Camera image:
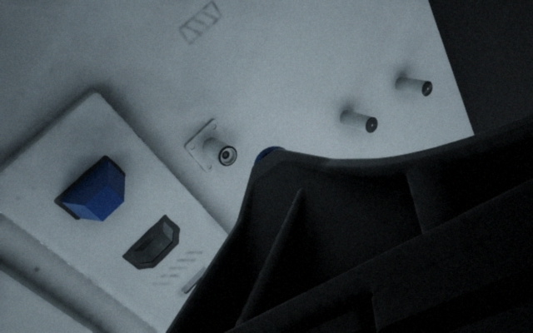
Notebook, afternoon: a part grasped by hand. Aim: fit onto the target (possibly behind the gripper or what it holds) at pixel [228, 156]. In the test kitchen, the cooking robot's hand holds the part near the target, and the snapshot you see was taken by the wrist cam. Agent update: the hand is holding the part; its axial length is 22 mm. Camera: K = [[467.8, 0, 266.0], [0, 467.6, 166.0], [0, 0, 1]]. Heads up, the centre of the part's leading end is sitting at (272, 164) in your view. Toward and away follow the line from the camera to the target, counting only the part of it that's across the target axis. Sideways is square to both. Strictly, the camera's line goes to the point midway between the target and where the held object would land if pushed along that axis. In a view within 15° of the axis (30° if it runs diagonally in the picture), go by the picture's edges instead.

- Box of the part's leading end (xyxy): [253, 145, 291, 183]
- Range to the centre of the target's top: 18.8 cm
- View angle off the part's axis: 29 degrees
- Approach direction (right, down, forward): [-0.53, -0.28, 0.80]
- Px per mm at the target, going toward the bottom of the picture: 2.5
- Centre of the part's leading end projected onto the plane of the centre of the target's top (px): (233, 144)

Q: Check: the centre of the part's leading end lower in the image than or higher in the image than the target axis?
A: Higher

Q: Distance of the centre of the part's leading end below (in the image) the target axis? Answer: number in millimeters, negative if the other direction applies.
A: -5

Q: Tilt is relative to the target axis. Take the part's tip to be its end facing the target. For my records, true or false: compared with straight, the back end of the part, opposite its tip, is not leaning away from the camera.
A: True

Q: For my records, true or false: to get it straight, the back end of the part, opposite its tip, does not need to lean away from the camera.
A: False
